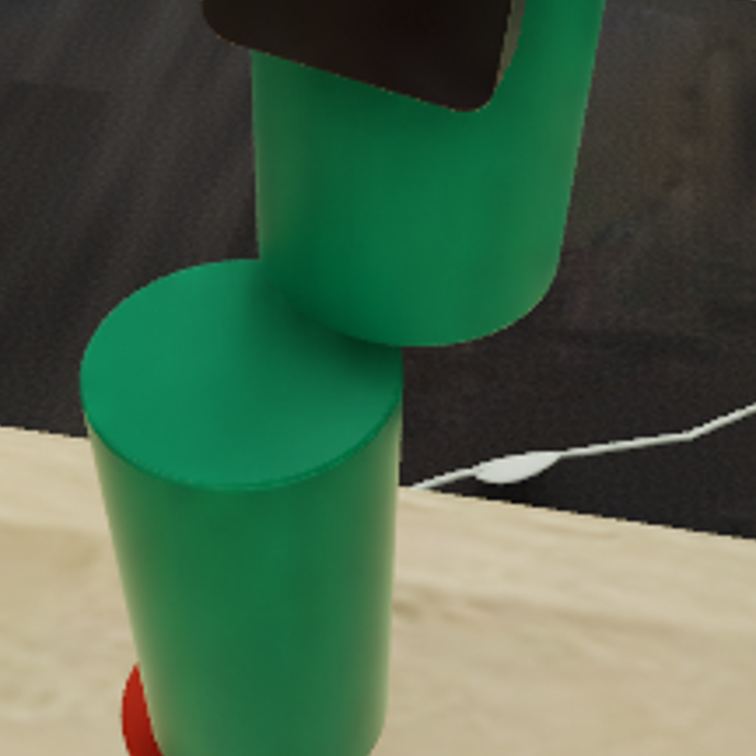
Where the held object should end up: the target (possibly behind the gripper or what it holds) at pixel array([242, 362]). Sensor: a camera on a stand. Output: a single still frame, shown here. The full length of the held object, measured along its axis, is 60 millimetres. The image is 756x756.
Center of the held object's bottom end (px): (408, 245)
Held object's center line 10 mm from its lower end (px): (414, 162)
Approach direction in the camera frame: [-0.03, 0.69, 0.73]
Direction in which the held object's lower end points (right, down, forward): [-0.06, 0.69, 0.72]
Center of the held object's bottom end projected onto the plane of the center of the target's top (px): (408, 259)
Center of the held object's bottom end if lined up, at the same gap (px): (241, 347)

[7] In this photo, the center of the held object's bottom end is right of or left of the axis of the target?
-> Right

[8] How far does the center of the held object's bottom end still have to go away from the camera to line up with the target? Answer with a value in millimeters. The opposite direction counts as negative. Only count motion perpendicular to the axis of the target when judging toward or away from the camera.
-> -13.9

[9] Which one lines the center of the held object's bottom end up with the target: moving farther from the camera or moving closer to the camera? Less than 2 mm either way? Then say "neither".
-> Closer
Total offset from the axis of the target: 21.1 mm
